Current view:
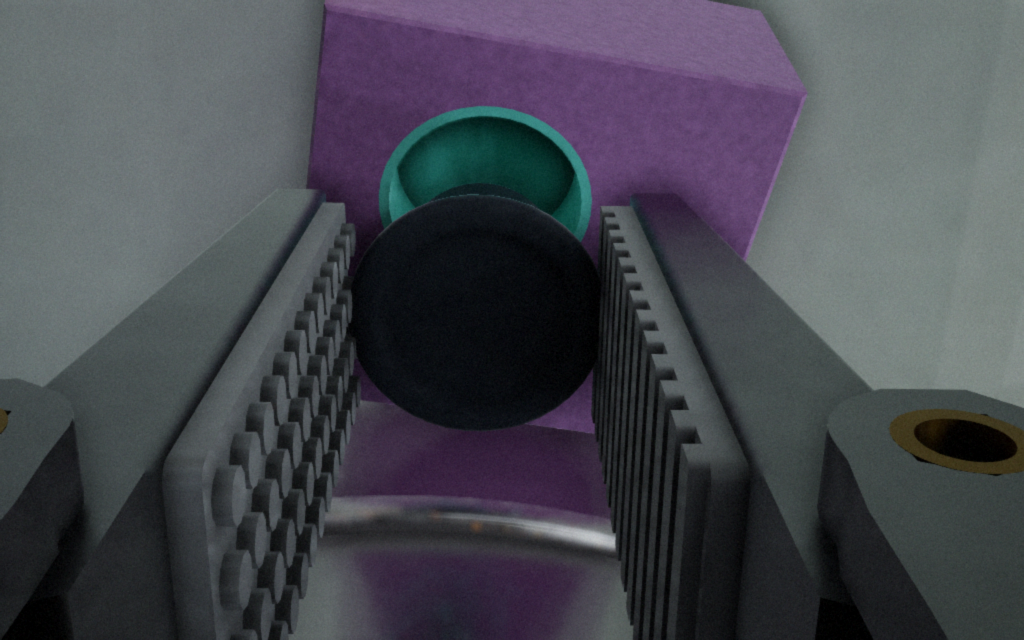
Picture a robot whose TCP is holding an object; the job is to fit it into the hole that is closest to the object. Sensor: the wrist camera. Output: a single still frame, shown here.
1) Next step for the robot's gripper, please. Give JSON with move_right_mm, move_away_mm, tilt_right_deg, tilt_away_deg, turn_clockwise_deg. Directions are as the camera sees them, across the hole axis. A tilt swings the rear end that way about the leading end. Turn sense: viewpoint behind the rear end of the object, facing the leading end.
{"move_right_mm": 0.3, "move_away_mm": -4.7, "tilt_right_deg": 1, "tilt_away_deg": 8, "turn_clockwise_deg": 0}
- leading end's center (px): (481, 252)
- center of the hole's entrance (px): (485, 205)
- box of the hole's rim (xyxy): [388, 116, 580, 285]
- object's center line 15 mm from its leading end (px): (477, 314)
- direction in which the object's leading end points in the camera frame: [0.00, -0.45, 0.89]
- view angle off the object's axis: 24°
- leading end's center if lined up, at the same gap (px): (485, 214)
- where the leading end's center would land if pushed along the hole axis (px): (481, 243)
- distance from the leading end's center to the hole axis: 5 mm
